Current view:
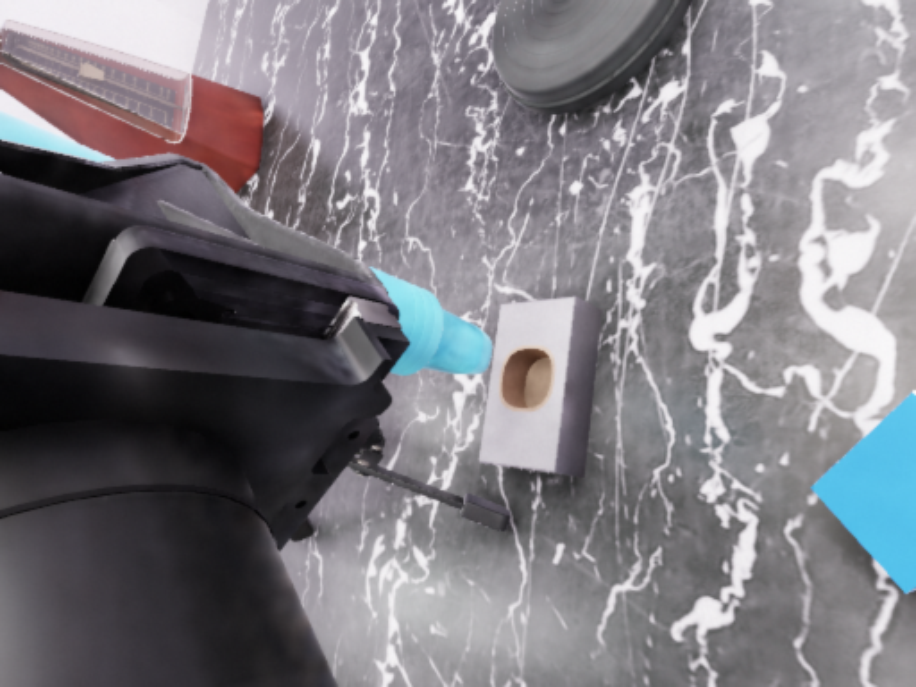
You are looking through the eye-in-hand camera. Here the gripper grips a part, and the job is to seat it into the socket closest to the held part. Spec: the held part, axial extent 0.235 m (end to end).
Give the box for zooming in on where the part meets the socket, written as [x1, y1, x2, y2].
[310, 240, 540, 470]
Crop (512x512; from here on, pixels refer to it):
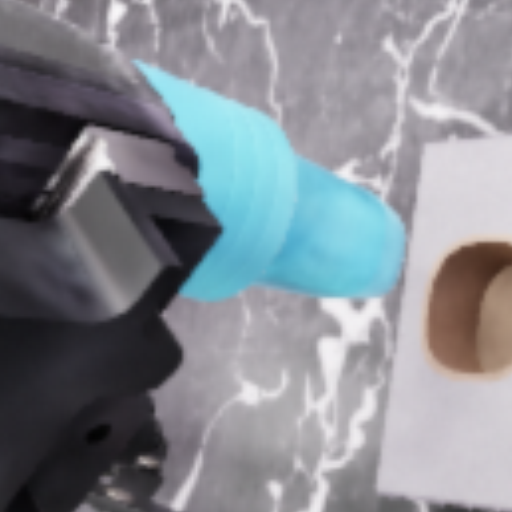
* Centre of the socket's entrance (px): (480, 307)
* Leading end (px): (376, 255)
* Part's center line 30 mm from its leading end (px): (256, 214)
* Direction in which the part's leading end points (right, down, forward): [0.69, 0.24, 0.69]
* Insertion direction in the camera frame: [0.69, 0.24, 0.68]
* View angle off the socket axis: 40°
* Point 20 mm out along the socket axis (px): (411, 284)
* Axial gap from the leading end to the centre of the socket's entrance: 26.6 mm
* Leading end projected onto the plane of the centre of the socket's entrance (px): (469, 287)

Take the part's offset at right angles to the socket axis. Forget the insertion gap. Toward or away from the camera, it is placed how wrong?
Too far away from the camera

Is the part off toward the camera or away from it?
away
